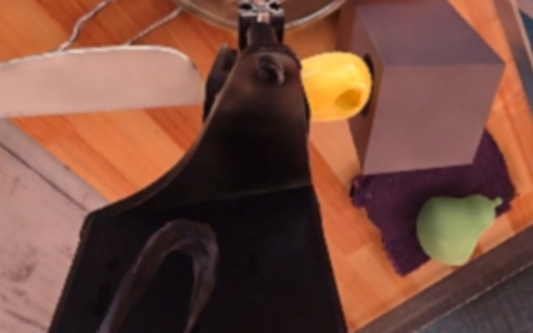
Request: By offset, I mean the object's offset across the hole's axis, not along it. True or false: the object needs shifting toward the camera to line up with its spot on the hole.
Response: False
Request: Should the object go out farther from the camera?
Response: Yes
